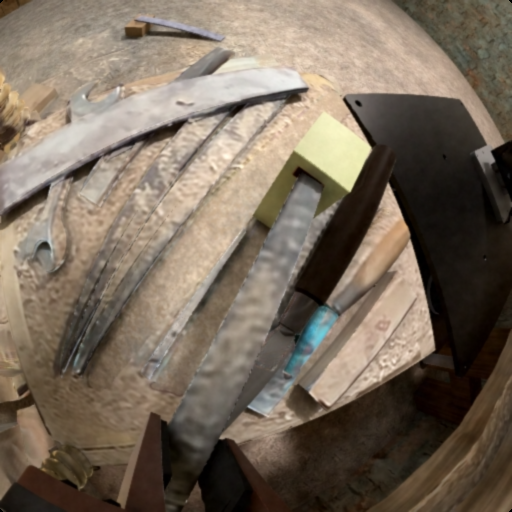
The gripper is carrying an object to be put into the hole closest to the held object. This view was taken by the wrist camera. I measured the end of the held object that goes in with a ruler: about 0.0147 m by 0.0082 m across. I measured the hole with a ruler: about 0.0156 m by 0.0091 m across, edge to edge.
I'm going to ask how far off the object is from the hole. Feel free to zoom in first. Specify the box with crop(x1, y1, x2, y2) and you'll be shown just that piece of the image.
crop(240, 130, 360, 250)
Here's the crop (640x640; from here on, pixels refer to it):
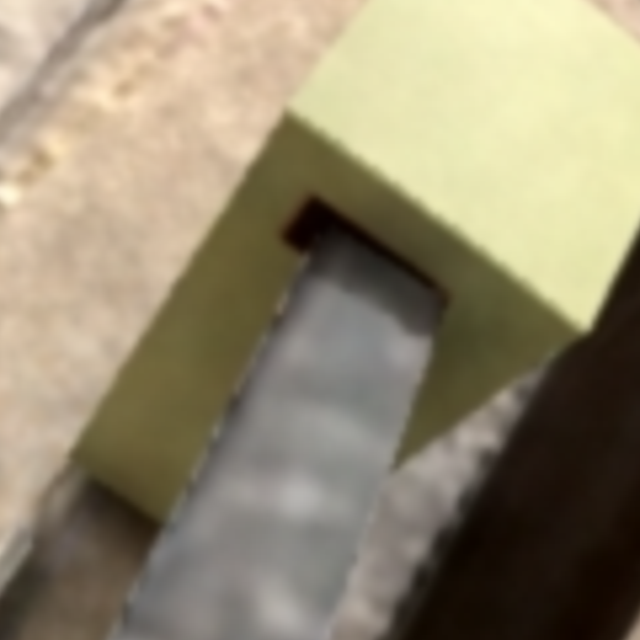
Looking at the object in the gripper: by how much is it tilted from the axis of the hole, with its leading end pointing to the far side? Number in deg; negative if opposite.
3
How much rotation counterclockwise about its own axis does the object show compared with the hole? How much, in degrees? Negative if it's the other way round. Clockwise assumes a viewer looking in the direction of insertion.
4
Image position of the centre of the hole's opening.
(362, 264)
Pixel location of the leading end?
(374, 275)
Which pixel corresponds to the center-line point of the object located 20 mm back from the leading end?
(305, 439)
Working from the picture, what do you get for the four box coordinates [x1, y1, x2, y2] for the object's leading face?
[299, 219, 453, 329]
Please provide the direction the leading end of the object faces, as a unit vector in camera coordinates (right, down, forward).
[0.41, -0.86, 0.31]
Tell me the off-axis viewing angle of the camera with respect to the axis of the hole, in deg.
54
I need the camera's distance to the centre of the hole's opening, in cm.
12.9 cm
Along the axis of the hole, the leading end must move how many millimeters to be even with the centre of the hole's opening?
1 mm
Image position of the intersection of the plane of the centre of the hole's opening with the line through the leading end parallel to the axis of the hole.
(377, 272)
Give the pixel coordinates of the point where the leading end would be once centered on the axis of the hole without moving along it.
(360, 268)
